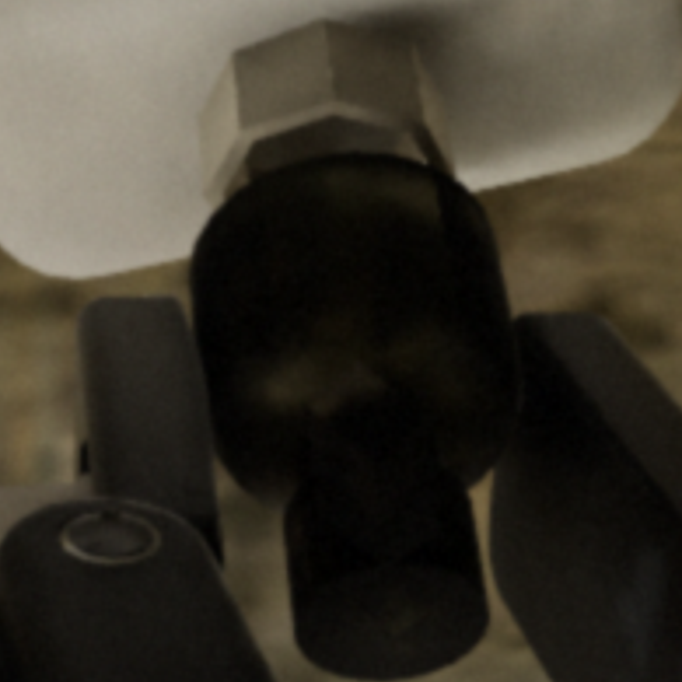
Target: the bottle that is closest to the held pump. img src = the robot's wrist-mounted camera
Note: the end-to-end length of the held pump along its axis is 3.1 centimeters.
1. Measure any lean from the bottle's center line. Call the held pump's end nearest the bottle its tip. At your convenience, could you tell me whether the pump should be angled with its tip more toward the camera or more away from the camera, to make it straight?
Away
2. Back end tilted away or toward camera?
away
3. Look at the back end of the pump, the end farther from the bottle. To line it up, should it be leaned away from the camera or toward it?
Toward it
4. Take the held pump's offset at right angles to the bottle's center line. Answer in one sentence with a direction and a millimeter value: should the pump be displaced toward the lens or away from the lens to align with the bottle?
It should be displaced 1.9 mm away from the lens.
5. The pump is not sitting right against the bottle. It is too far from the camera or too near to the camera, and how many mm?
Too near to the camera, by 1.9 mm.
